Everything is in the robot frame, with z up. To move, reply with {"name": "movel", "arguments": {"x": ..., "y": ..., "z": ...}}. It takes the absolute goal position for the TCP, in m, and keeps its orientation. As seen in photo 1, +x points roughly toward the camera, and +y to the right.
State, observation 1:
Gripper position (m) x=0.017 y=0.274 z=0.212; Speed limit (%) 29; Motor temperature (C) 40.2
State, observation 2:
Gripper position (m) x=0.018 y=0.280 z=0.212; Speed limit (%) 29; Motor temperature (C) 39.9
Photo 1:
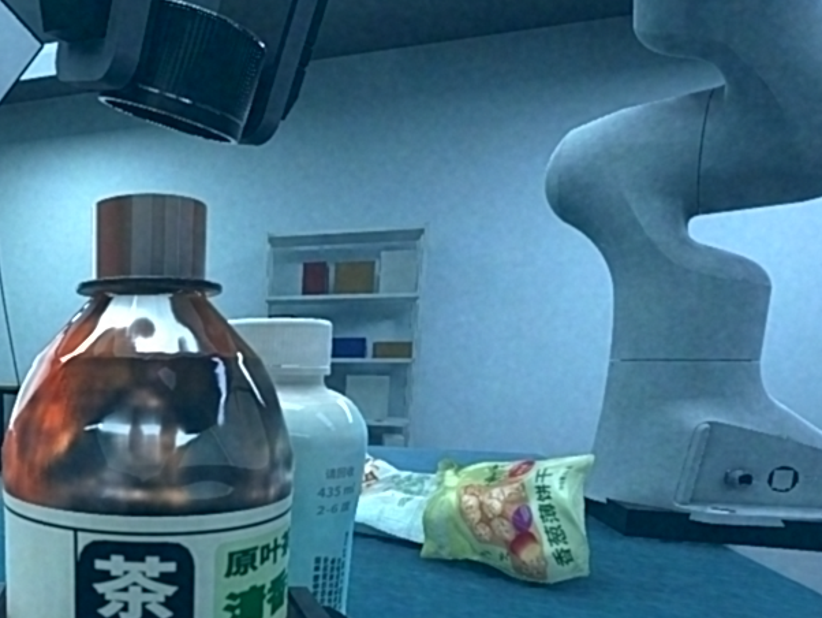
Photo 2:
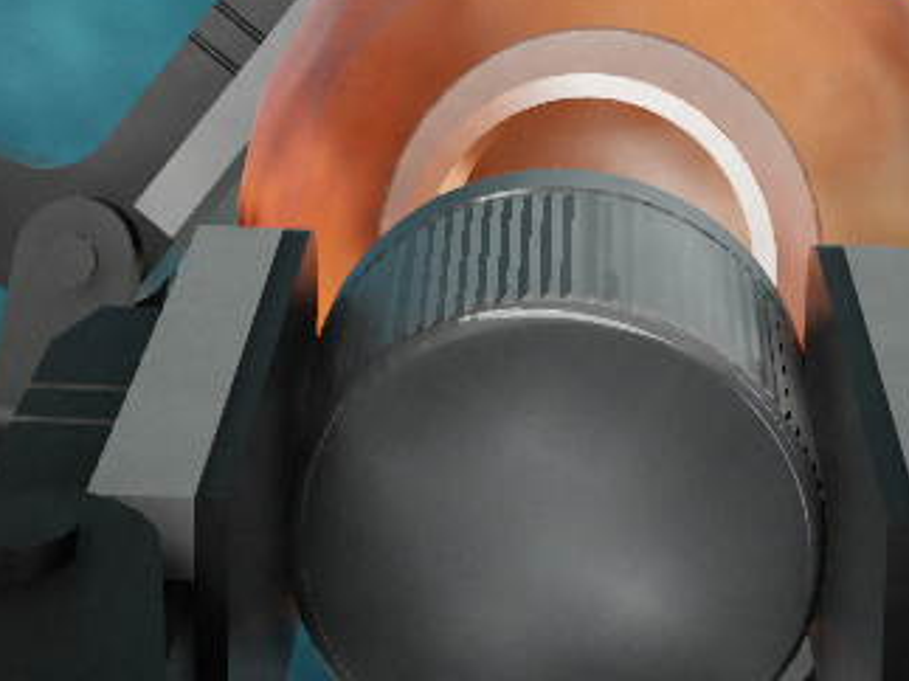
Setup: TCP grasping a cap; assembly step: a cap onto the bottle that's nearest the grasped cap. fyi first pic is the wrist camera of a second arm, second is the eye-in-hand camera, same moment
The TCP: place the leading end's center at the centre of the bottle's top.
{"name": "movel", "arguments": {"x": 0.012, "y": 0.276, "z": 0.196}}

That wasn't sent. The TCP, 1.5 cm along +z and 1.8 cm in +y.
{"name": "movel", "arguments": {"x": 0.018, "y": 0.298, "z": 0.227}}
